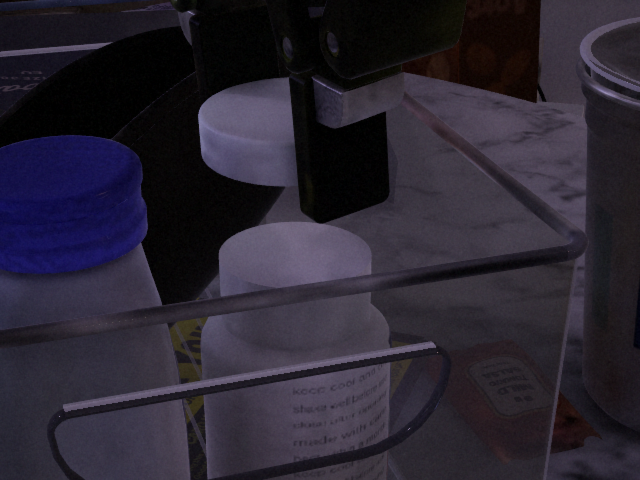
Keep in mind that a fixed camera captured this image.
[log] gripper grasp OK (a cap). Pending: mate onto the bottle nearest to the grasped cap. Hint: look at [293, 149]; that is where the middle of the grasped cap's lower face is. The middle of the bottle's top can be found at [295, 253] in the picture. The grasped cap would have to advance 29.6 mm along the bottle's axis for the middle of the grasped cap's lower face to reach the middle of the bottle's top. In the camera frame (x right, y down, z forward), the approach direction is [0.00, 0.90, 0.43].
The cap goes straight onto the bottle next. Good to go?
Yes. It's lined up and straight, so slide it straight on.
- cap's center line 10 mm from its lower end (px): [291, 112]
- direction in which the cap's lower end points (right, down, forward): [0.02, 0.89, 0.46]
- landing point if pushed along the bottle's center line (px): [293, 253]
